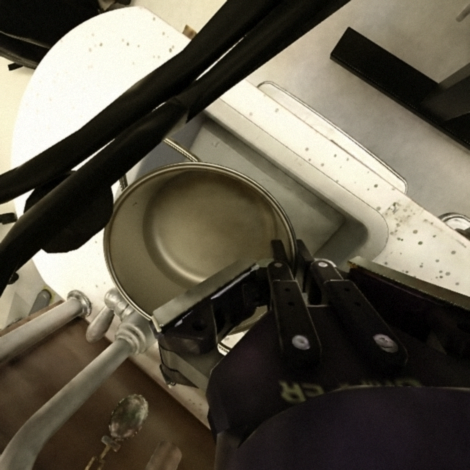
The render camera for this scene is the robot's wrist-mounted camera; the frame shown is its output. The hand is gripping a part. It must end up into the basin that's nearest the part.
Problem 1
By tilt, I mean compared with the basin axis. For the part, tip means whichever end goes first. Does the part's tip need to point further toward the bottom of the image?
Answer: Yes
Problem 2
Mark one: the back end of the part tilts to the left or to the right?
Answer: right
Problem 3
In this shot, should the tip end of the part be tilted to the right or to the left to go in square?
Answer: It should be tilted to the right.
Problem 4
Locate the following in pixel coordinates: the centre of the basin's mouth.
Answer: (224, 224)
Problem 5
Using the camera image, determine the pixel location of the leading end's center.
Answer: (212, 231)
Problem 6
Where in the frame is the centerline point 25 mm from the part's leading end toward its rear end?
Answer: (207, 242)
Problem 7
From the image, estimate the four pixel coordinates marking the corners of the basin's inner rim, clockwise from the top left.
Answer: (173, 85), (377, 233), (266, 340), (116, 218)
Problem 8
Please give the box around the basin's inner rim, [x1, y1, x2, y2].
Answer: [116, 85, 377, 340]
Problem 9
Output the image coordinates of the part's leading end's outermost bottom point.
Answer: (214, 280)
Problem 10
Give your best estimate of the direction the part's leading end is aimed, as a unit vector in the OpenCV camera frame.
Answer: [0.06, -0.36, 0.93]
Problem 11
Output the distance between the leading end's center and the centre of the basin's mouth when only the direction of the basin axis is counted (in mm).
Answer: 27.9
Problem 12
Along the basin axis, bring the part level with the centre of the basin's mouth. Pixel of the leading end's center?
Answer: (223, 224)
